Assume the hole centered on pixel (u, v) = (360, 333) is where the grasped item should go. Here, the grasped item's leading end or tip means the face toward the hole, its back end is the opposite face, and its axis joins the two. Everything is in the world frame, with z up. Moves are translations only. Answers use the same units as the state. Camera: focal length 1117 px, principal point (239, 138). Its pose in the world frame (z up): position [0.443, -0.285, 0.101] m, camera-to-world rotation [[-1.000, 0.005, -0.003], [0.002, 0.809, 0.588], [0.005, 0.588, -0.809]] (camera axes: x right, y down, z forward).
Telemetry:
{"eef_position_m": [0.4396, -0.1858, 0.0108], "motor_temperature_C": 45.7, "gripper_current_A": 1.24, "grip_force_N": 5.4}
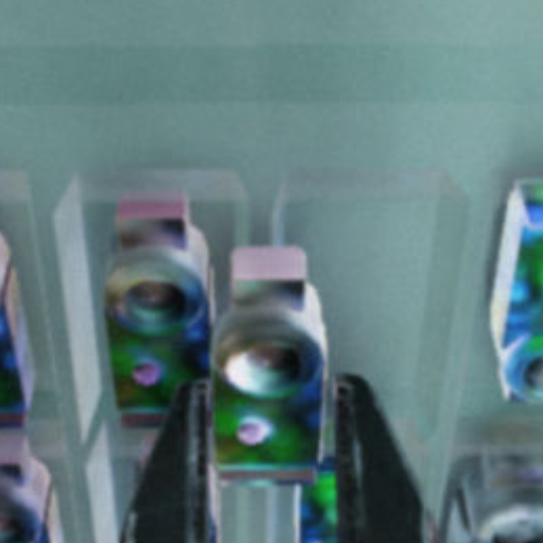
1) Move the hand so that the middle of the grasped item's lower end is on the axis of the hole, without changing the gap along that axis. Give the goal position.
[0.4285, -0.1859, 0.0108]

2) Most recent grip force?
5.4 N
